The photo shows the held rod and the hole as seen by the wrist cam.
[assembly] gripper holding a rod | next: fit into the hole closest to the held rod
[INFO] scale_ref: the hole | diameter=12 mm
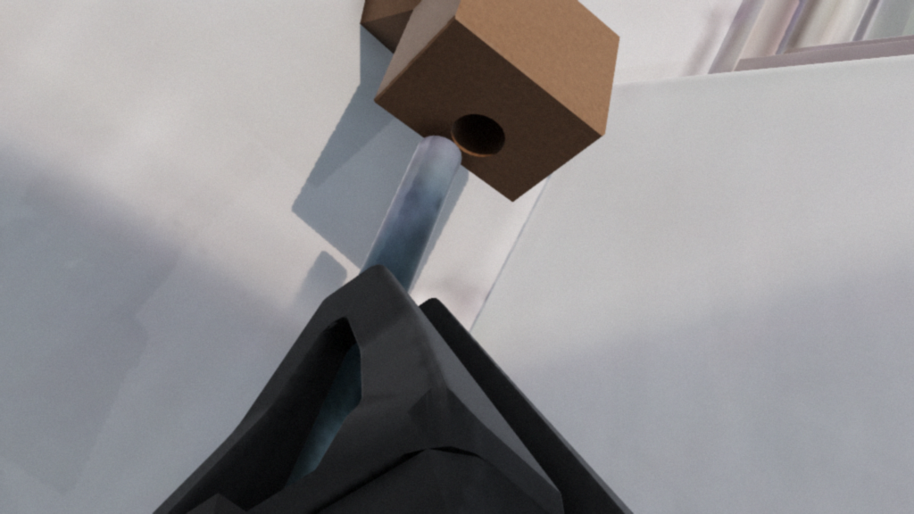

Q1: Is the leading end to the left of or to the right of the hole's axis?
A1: left

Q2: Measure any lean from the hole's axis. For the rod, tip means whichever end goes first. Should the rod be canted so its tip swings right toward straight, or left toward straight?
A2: Left

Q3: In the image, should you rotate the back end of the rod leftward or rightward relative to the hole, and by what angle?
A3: Rightward, 3°

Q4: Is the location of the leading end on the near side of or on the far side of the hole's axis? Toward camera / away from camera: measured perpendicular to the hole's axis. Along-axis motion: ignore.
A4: far side

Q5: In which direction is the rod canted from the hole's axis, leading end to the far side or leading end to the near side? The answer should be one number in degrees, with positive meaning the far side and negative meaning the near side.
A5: -2
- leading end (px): (440, 150)
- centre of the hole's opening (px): (478, 136)
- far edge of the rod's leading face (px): (436, 166)
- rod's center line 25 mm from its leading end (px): (405, 232)
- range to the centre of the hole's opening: 18.9 cm
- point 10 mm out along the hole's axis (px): (468, 166)
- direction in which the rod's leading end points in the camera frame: [0.28, -0.74, 0.61]
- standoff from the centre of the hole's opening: 2.4 mm
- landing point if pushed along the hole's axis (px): (443, 143)
